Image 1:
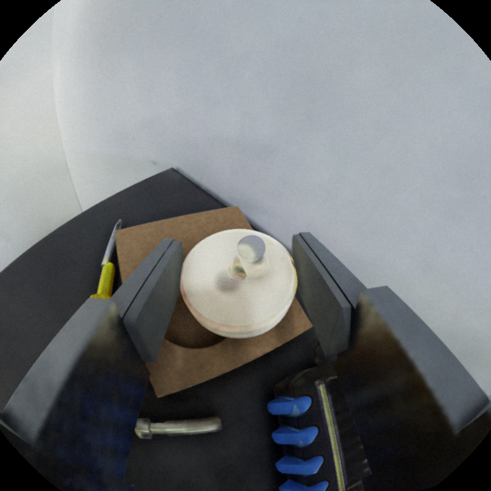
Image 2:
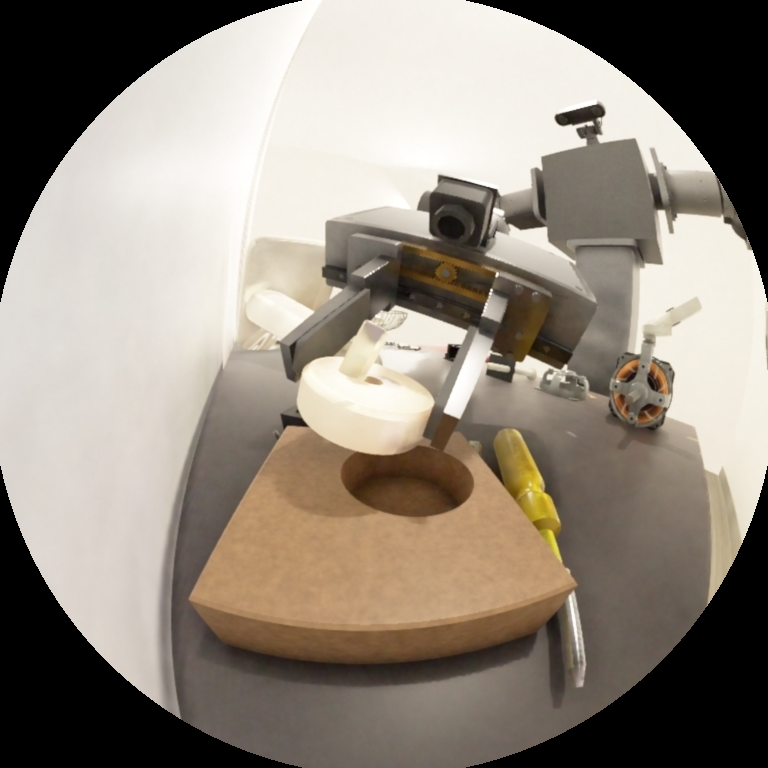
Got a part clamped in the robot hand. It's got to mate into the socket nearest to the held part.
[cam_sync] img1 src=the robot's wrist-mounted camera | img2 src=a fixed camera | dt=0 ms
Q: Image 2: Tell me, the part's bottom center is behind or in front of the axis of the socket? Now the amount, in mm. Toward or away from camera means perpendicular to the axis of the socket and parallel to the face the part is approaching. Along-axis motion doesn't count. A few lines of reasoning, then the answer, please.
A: Image 2: bottom at (361,416), socket at (408,472)
Image 1: bottom at (239,287), socket at (194,300)
Let g be the gap along the axis, d the offset away from image 2's camera, and s the offset to the right in image 2
s ≈ -15.9 mm
In image 2 it looks 15.6 mm out along the axis: 0.85 g + 0.53 d + 0.06 s = 15.6
In image 1 it looks 6.6 mm out along the axis: 0.38 g - 0.88 d - 0.29 s = 6.6
Solving: g = 16.5 mm, d = 4.8 mm
Answer: 4.8 mm behind
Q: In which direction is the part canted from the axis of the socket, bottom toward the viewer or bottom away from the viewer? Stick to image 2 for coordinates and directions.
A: Away
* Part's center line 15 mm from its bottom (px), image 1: (237,266)
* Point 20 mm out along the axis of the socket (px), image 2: (415,414)
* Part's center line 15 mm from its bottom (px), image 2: (375,371)
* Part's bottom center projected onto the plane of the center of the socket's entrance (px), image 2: (359,461)
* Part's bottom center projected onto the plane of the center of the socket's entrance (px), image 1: (231,303)
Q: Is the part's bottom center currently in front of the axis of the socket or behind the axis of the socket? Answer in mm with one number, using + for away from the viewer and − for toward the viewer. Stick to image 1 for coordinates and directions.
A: 4.1
